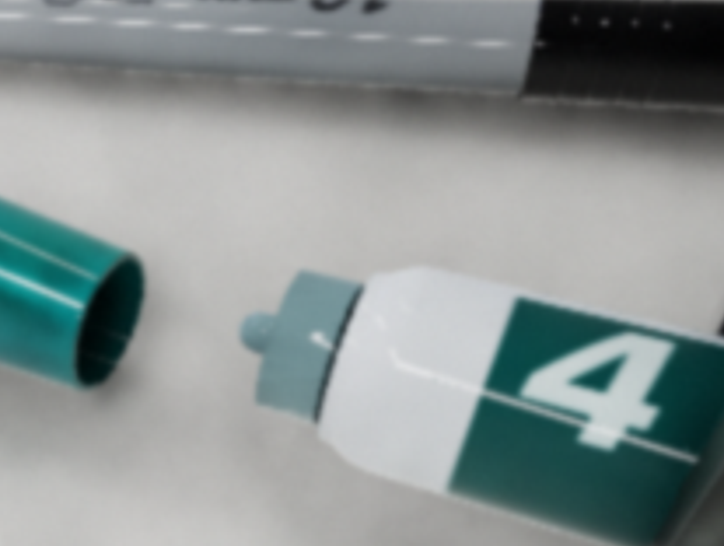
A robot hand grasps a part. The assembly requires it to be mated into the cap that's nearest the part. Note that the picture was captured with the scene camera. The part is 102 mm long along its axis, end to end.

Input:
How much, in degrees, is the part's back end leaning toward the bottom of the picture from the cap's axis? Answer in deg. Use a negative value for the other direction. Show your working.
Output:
Leading end at (239, 327)
30 mm back along its center line: (620, 433)
If it were straight, that would be at (613, 455)
The difference has a component of 25.2 px toward the top of the picture
At about 13.46 px/mm, that's 25.2 / 13.46 = 1.9 mm
Its back end leans asin(1.9 / 30) = 4° that way, so its leading end points toward the bottom of the picture
Final answer: -4

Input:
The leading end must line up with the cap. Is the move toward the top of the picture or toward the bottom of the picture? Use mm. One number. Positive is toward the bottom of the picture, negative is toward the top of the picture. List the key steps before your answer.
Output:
Leading end at (239, 327), cap at (109, 323)
Gap along the axis ≈ 14.0 mm
Pushed straight in, it lands at (101, 279)
Its miss has a component of 38.5 px toward the top of the picture
Scale that way ≈ 10.42 px/mm
Offset = 38.5 / 10.42 = 3.7 mm
Final answer: 3.7

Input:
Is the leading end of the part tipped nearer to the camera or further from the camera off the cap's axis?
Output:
Nearer

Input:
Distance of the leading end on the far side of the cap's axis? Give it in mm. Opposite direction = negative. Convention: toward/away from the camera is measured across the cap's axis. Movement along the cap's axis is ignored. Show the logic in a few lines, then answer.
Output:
Leading end at (239, 327), cap at (109, 323)
Gap along the axis ≈ 14.0 mm
Pushed straight in, it lands at (101, 279)
Its miss has a component of 23.6 px nearer to the camera
Scale that way ≈ 3.98 px/mm
Offset = 23.6 / 3.98 = 5.9 mm
Final answer: -5.9
